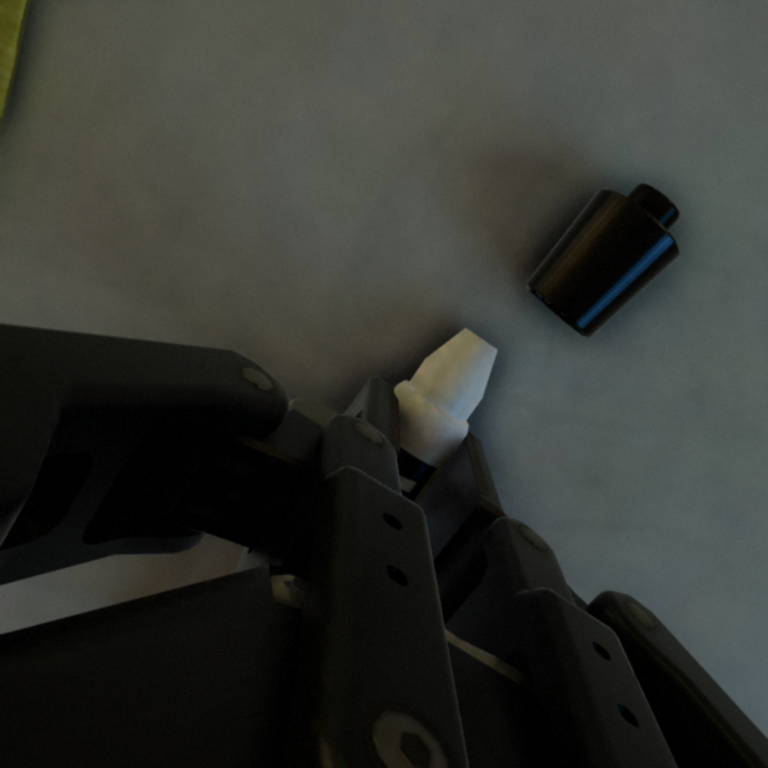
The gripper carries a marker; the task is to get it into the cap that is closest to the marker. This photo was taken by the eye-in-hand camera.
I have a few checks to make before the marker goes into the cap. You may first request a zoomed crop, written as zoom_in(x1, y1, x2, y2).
zoom_in(340, 210, 620, 490)
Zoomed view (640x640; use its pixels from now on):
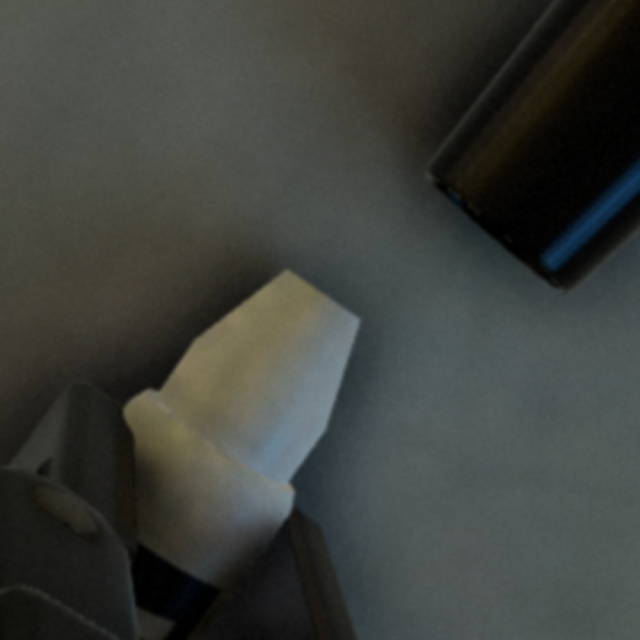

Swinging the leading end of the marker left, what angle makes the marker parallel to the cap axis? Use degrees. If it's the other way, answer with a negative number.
-7

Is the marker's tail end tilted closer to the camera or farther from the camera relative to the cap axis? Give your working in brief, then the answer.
If it were straight, the marker would be seen about 93° from end-on
It's seen about 90° from end-on
Its tail end leans 93 - 90 = 3° closer to the camera, so its leading end points farther from the camera
So: Closer

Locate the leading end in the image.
[323, 294]

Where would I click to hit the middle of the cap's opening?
[494, 233]

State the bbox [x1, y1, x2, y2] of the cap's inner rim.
[430, 177, 559, 289]

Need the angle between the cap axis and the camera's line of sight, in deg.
87

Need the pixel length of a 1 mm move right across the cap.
11.6

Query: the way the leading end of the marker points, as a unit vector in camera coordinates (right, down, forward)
[0.56, -0.82, -0.14]

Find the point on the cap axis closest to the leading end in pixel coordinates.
[386, 350]

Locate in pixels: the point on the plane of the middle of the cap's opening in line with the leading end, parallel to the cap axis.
[428, 177]

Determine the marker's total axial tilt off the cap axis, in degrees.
7
